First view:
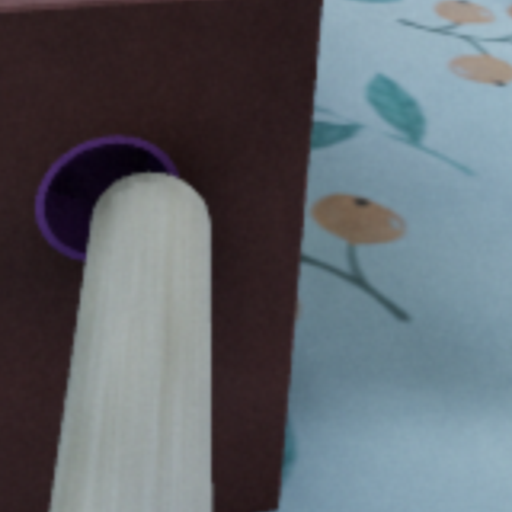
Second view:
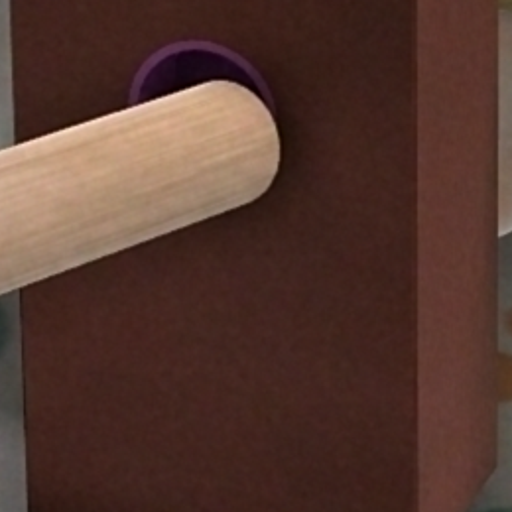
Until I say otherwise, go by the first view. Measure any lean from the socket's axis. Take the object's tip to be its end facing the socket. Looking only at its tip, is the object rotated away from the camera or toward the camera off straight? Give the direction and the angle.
Away from the camera, 10°
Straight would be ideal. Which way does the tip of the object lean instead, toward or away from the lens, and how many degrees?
Away from the lens, 10°
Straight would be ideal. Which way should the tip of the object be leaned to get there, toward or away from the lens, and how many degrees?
Toward the lens, 10°
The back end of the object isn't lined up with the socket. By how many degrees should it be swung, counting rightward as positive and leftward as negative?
+11°
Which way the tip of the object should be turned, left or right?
It should be turned to the left.
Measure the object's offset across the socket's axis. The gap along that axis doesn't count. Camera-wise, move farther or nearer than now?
Nearer
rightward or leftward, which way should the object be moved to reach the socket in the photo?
leftward
